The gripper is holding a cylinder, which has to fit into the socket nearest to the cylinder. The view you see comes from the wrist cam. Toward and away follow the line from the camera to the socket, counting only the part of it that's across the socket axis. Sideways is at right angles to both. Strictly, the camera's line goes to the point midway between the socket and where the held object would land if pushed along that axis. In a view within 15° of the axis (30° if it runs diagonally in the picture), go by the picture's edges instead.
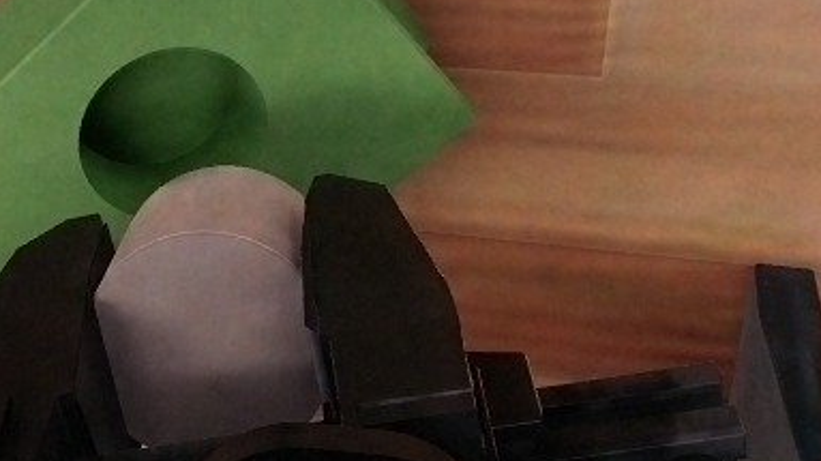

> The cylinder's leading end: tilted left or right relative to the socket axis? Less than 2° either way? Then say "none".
Right

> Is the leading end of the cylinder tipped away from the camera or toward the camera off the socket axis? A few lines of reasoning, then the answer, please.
Leading end at [227, 268]
20 mm back along its center line: [214, 322]
If it were straight, that would be at [269, 360]
The difference has a component of 47.2 px toward the camera
At about 6.39 px/mm, that's 47.2 / 6.39 = 7.4 mm
Its rear end leans asin(7.4 / 20) = 22° that way, so its leading end points away from the camera
So: Away

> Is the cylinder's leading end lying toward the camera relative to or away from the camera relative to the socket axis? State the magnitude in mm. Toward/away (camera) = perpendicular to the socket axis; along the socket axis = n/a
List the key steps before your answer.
Leading end at [227, 268], socket at [174, 136]
Gap along the axis ≈ 32.1 mm
Pushed straight in, it lands at [174, 152]
Its miss has a component of 13.8 px away from the camera
Scale that way ≈ 5.65 px/mm
Offset = 13.8 / 5.65 = 2.4 mm
So: Away, 2.4 mm

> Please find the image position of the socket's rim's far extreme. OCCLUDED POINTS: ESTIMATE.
[207, 209]

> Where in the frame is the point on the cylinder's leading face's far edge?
[261, 363]

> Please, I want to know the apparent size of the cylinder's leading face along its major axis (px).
214 px

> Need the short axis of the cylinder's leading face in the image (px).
201 px

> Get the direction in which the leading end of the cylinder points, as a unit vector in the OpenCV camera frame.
[0.14, -0.33, 0.93]

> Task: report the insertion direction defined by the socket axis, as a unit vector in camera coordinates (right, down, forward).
[-0.20, -0.56, 0.80]
